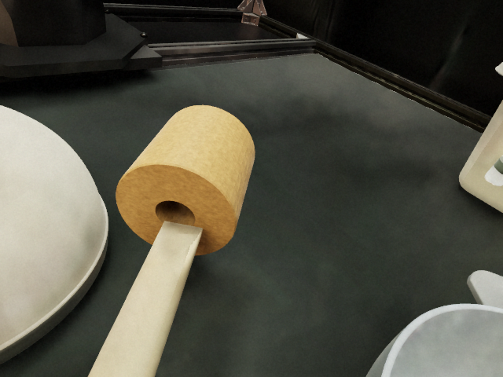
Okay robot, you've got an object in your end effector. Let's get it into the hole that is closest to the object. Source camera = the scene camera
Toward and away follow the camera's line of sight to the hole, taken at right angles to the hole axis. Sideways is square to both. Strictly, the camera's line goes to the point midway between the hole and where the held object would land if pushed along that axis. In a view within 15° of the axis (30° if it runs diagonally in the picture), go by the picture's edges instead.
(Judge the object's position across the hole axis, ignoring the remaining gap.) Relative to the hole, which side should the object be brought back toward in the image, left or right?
Left
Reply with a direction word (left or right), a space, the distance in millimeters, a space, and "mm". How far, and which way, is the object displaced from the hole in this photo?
right 4.2 mm
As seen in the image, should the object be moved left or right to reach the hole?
Left
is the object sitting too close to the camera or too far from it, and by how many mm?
too far from the camera, 2.5 mm
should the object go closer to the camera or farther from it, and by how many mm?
closer to the camera, 2.5 mm
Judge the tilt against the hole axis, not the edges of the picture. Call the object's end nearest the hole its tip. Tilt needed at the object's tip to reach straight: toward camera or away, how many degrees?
Toward, 14°
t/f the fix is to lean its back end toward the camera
false
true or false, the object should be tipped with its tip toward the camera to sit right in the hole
true
